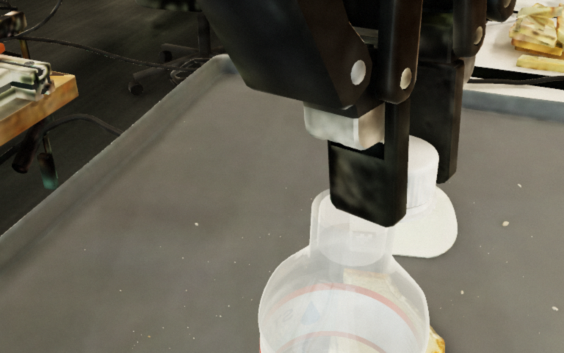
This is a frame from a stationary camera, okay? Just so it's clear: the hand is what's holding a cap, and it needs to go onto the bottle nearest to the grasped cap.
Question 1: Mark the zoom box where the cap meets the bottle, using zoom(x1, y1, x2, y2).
zoom(280, 70, 500, 290)
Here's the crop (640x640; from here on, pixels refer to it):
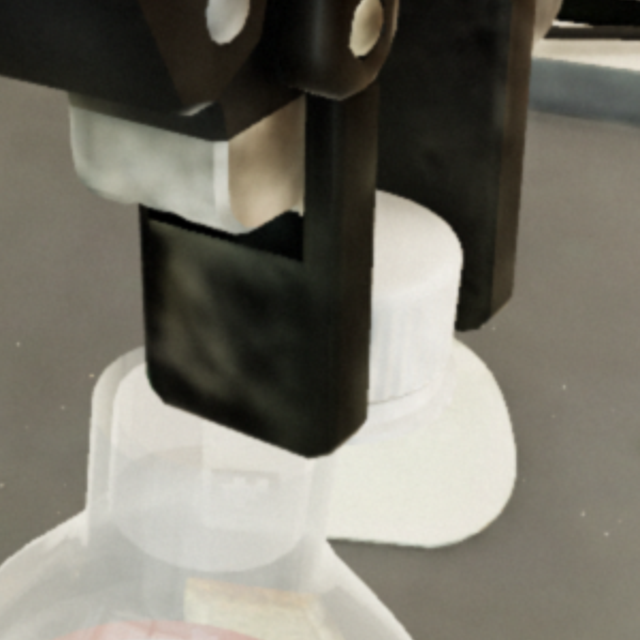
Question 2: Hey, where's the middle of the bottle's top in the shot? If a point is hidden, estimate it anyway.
(218, 407)
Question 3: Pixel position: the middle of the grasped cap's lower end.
(322, 373)
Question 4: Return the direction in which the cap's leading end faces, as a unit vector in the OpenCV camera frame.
[0.03, 0.86, 0.51]
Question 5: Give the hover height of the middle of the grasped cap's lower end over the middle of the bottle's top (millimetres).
4.7 mm
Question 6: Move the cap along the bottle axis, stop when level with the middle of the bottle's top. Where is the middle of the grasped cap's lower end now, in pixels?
(317, 409)
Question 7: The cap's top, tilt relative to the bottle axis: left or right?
left
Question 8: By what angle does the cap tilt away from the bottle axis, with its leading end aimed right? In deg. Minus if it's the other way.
3
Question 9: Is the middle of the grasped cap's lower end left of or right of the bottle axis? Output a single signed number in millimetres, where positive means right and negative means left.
10.5
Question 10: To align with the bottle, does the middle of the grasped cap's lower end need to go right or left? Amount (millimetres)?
left, 10.5 mm
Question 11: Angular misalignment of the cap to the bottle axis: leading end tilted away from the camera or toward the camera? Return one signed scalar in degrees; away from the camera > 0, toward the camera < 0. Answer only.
-2
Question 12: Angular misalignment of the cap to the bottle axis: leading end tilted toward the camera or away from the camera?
toward
